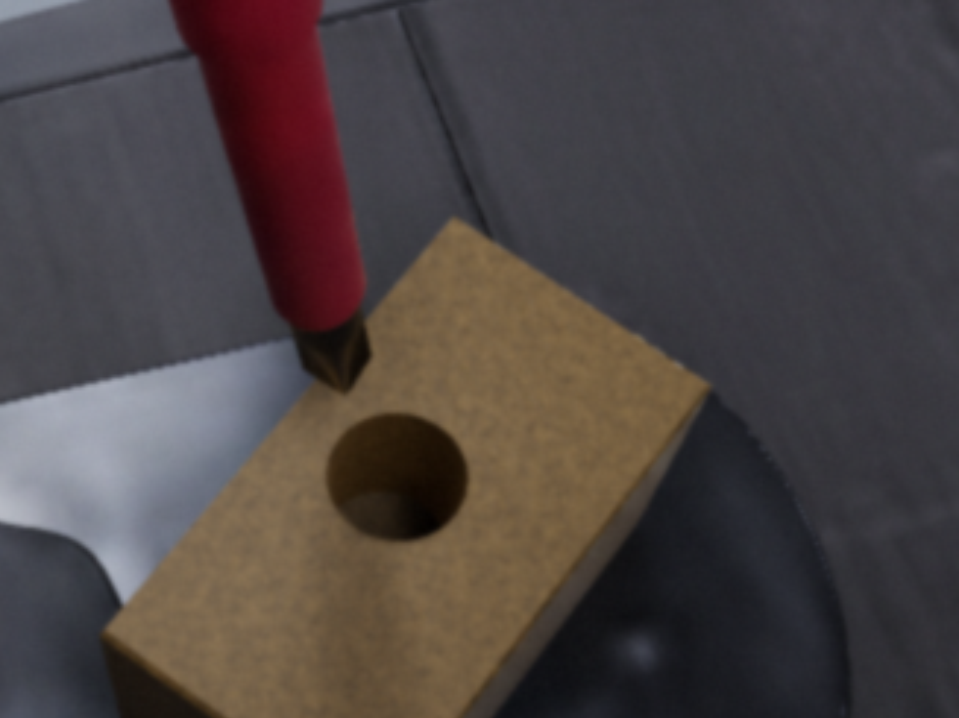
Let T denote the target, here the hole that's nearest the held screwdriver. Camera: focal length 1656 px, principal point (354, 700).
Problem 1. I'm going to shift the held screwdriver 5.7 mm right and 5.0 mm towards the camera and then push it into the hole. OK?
No. Swing the held screwdriver's tail end 10° right, pivoting on its bottom. Then make that move, and guide it straight in.
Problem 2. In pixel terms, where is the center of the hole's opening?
(397, 476)
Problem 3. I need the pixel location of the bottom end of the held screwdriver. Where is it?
(344, 389)
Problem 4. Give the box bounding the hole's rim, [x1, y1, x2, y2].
[326, 413, 467, 541]
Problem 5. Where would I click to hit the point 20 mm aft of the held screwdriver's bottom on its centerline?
(312, 255)
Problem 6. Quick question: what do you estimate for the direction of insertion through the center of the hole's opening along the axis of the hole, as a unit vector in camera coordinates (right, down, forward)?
[-0.06, 0.30, 0.95]
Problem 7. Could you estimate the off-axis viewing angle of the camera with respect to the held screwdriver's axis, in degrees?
31
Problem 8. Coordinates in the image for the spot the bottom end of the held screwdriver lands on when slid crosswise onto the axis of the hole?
(402, 451)
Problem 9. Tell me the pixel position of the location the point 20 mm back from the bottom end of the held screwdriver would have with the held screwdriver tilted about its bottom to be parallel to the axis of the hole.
(358, 261)
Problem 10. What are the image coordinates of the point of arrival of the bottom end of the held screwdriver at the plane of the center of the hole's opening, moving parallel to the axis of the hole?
(341, 416)
